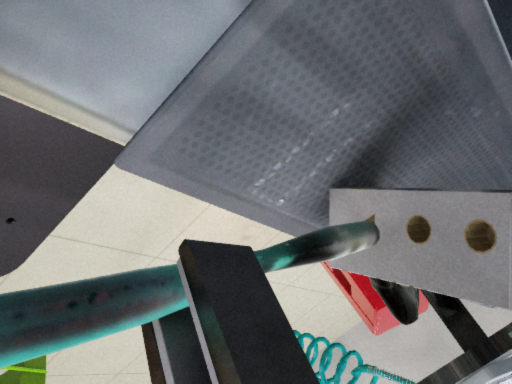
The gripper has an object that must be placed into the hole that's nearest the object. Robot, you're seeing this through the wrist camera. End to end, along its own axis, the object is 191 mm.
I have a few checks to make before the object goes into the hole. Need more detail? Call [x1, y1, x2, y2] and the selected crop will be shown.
[270, 100, 480, 310]
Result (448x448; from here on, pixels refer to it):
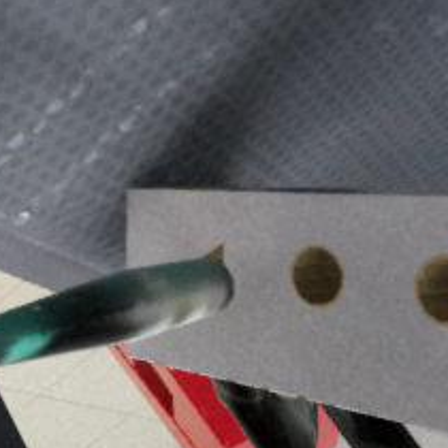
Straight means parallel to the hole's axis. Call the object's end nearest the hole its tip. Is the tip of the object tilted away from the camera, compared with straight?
Yes
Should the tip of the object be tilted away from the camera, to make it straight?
No
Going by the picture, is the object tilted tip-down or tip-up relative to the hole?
tip-up
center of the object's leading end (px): (207, 285)
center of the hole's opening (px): (316, 276)
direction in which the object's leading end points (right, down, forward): [0.63, -0.04, 0.77]
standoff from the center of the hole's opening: 32 mm
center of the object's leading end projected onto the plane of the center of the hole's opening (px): (317, 275)
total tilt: 18°
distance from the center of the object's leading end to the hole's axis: 0 mm
